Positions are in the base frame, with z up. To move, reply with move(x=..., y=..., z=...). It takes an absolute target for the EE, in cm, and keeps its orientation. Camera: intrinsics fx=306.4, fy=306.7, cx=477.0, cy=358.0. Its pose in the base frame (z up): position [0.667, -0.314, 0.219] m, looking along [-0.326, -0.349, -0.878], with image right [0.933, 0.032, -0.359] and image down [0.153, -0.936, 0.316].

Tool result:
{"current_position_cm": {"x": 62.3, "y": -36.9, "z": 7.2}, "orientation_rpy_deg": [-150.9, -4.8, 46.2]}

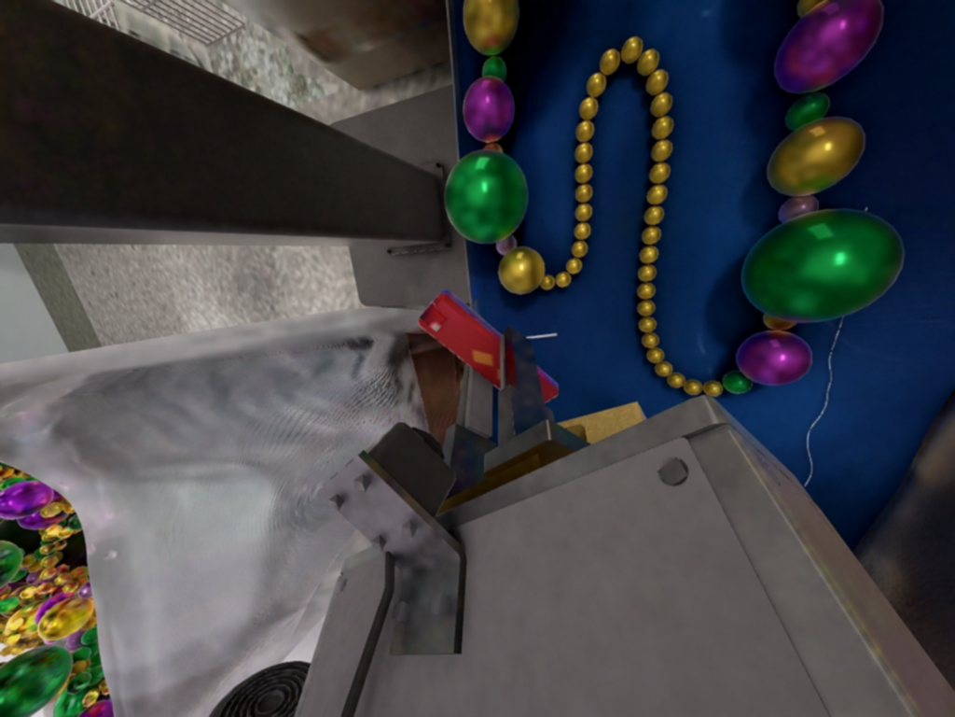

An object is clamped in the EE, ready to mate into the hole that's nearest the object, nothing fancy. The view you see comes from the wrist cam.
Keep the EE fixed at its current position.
move(x=62.3, y=-36.9, z=7.2)
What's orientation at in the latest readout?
[-150.9, -4.8, 46.2]
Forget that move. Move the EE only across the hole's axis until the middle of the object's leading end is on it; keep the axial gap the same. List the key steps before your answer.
Now at {"x": 62.3, "y": -36.9, "z": 7.2}
Move by {"x": 0.2, "y": -0.6, "z": 0.9}
x: 62.3 + 0.2 = 62.5
y: -36.9 - 0.6 = -37.5
z: 7.2 + 0.9 = 8.1
=> move(x=62.5, y=-37.5, z=8.1)
